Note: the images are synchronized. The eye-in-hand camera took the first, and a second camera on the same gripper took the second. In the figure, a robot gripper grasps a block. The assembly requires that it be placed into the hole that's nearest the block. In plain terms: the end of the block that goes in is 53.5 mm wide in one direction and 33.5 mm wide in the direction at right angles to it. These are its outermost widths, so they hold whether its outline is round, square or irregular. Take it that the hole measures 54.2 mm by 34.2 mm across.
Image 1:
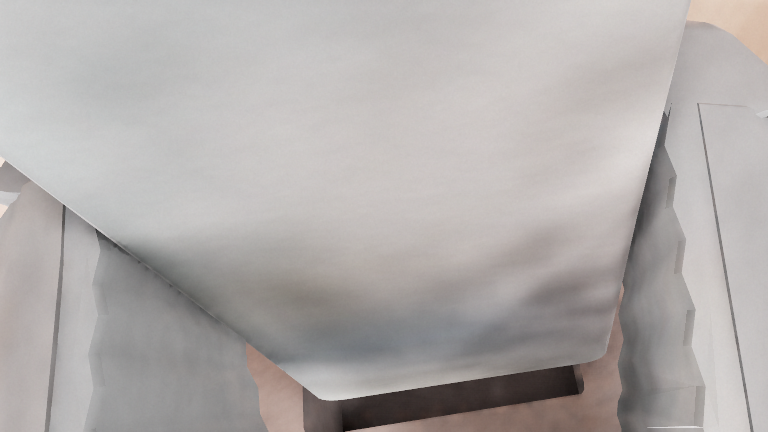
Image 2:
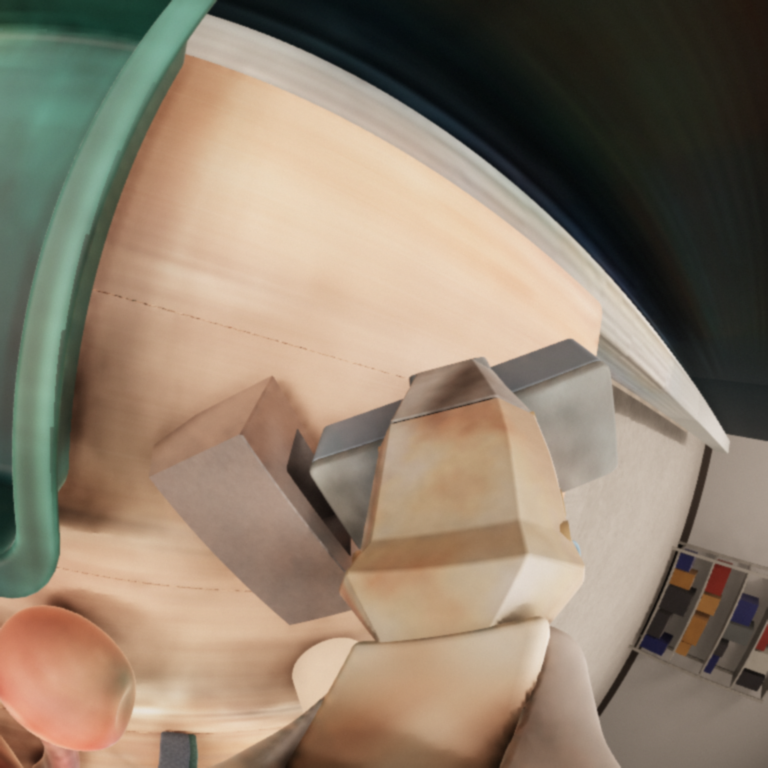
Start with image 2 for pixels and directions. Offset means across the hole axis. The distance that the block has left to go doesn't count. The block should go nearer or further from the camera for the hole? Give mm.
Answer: Nearer, 6 mm.
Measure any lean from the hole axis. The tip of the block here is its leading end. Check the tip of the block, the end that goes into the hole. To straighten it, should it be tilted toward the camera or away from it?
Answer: Toward the camera
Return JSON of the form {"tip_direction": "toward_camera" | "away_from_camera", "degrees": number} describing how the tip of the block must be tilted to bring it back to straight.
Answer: {"tip_direction": "toward_camera", "degrees": 5}
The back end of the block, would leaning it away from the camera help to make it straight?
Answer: Yes
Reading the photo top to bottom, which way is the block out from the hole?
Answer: Toward the bottom
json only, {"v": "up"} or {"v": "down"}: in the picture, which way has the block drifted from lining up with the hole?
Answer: {"v": "down"}
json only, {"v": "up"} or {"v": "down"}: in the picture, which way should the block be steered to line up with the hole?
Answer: {"v": "up"}
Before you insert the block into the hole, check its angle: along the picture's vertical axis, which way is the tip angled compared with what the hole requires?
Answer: Up
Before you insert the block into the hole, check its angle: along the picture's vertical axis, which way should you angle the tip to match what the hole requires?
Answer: Down
